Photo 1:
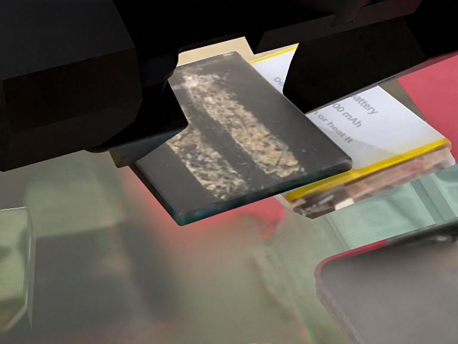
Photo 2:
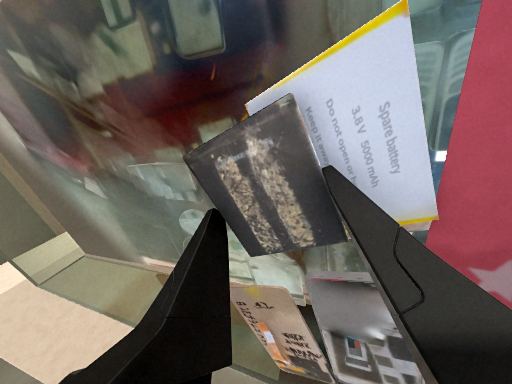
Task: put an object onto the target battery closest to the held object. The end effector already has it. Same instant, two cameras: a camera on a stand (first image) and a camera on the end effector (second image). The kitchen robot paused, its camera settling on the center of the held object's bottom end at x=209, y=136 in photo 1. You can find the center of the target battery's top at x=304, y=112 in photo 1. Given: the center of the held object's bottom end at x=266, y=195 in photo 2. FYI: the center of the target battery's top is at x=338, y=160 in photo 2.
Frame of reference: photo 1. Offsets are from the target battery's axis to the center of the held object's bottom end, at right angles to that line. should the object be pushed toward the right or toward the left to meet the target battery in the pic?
toward the right

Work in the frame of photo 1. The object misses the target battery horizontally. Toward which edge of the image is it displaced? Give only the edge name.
left

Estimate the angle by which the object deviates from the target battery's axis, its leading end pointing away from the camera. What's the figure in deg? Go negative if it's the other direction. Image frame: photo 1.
1.4

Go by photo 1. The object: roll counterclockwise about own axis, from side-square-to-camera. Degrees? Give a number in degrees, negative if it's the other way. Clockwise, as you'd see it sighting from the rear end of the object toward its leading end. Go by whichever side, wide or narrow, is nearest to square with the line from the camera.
28.0

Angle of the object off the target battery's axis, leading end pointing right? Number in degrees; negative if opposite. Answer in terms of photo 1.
-4.3

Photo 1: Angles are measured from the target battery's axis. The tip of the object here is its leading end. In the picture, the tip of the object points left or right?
left

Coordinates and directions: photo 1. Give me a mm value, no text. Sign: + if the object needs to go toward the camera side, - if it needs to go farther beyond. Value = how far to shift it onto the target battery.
-20

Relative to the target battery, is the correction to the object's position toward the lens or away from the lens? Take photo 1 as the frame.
Away from the lens
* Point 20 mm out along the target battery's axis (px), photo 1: x=302, y=60
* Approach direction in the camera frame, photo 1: [0.07, 0.82, 0.57]
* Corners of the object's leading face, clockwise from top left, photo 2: x=185, y=154, x=292, y=90, x=348, y=236, x=252, y=253
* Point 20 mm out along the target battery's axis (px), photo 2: x=343, y=176
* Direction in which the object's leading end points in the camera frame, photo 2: [0.25, -0.48, 0.84]
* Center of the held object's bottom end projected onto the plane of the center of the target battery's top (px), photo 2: x=269, y=190
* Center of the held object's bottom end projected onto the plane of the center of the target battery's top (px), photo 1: x=211, y=153
